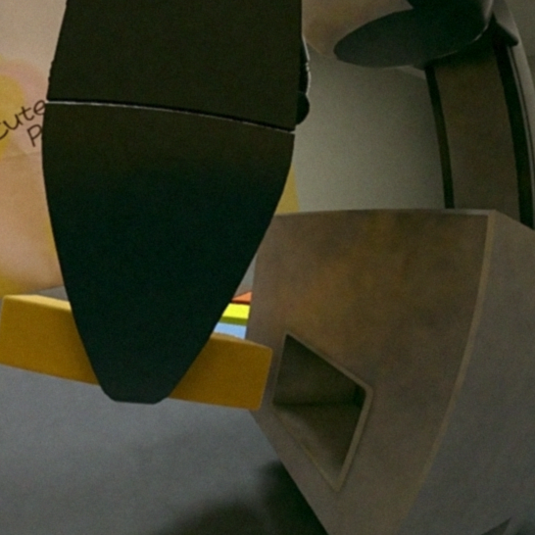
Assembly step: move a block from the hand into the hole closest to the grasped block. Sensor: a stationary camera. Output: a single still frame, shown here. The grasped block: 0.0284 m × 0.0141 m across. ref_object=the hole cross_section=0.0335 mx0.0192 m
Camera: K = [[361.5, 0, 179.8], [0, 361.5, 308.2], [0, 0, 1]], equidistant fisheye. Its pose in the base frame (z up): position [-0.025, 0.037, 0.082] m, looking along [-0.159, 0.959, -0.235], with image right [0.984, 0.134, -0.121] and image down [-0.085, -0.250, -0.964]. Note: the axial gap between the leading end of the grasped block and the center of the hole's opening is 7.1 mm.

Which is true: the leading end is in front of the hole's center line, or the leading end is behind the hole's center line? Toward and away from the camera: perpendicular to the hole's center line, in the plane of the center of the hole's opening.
behind
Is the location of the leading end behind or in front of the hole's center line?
behind
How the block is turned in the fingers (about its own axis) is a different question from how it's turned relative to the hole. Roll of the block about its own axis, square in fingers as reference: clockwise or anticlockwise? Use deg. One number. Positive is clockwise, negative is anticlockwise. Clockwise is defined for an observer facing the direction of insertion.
-14
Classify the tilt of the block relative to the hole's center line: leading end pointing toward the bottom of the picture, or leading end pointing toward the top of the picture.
down
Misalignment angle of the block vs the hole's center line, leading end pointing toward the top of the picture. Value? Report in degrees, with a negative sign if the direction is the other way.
-7
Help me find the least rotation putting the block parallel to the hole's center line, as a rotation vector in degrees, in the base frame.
[2, -7, 1]
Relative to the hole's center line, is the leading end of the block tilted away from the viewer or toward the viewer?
away
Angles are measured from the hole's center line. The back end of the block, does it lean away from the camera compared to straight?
No
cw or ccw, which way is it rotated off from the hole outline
ccw
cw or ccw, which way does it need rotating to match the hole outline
cw
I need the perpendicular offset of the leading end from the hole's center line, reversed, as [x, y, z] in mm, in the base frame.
[6.0, -20.3, 1.5]
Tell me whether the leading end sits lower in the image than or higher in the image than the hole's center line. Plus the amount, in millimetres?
7 mm higher
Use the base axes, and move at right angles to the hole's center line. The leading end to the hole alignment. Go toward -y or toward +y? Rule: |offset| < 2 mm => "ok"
-y
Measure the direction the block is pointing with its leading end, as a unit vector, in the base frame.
[0.91, 0.24, -0.35]
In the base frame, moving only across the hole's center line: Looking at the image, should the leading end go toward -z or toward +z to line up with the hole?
+z
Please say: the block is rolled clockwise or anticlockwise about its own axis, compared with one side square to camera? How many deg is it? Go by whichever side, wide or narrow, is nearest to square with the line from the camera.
8° clockwise
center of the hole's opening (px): (309, 399)
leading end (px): (245, 368)
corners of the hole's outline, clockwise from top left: (286, 332), (367, 390), (335, 485), (271, 404)
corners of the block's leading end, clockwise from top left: (234, 335), (274, 349), (260, 411), (224, 382)
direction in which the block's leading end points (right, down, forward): [0.97, 0.20, 0.16]
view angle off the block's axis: 69°
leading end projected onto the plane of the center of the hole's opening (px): (271, 369)
